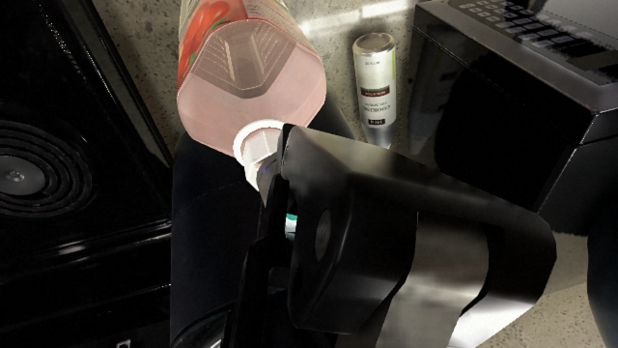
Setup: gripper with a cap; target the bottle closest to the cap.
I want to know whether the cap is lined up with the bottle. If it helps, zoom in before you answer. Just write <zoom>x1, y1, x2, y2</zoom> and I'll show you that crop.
<zoom>210, 100, 360, 250</zoom>
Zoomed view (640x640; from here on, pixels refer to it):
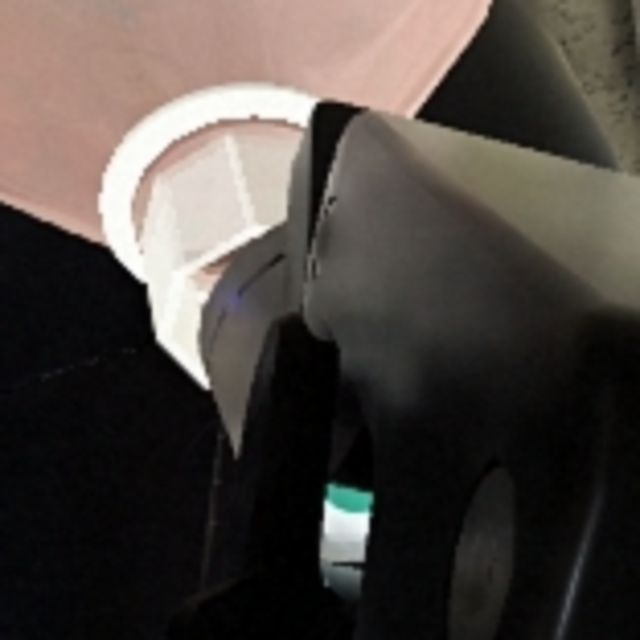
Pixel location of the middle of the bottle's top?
(271, 314)
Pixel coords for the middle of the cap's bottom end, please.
(347, 312)
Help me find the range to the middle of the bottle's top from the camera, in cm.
15.5 cm
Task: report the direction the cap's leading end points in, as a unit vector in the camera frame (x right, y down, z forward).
[-0.34, -0.66, 0.67]
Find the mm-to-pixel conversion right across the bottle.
9.1
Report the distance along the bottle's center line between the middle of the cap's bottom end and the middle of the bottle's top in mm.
8.8 mm
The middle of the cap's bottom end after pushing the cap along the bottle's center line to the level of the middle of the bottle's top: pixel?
(331, 259)
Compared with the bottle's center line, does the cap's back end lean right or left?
Right
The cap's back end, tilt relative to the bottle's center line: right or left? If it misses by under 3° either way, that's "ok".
Right
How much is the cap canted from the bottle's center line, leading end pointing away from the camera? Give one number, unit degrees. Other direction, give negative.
-3
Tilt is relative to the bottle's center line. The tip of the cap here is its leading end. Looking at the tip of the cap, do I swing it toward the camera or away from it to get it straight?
Away
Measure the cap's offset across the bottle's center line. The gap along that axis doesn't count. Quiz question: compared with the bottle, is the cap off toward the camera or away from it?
Toward it
